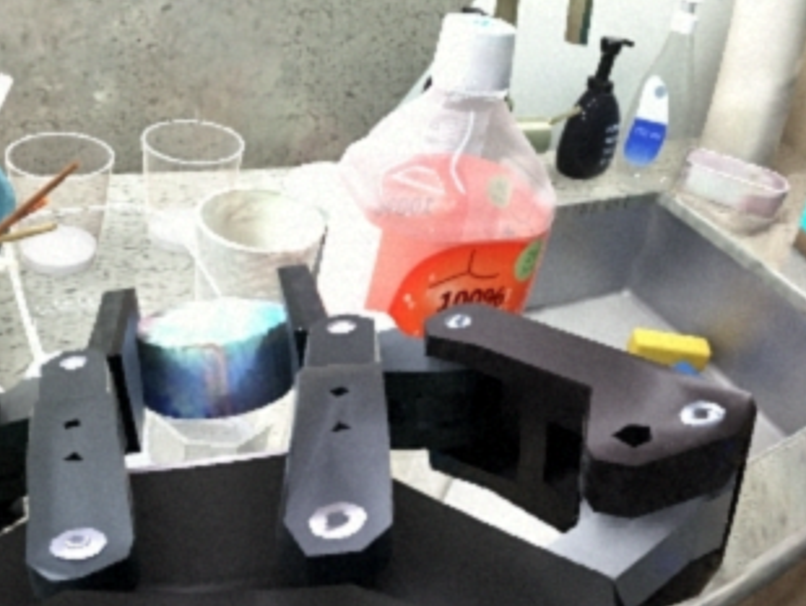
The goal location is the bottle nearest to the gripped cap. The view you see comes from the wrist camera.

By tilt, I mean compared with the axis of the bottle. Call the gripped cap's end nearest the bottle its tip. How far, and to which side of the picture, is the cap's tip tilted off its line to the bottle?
14° to the right
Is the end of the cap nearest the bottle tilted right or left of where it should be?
right
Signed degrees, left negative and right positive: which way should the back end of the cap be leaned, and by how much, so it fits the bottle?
+14°
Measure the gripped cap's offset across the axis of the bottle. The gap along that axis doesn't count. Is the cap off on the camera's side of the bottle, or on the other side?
the camera's side
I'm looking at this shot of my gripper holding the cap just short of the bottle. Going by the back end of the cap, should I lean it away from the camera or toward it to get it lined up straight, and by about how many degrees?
Toward the camera, 20°
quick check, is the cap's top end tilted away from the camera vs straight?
yes
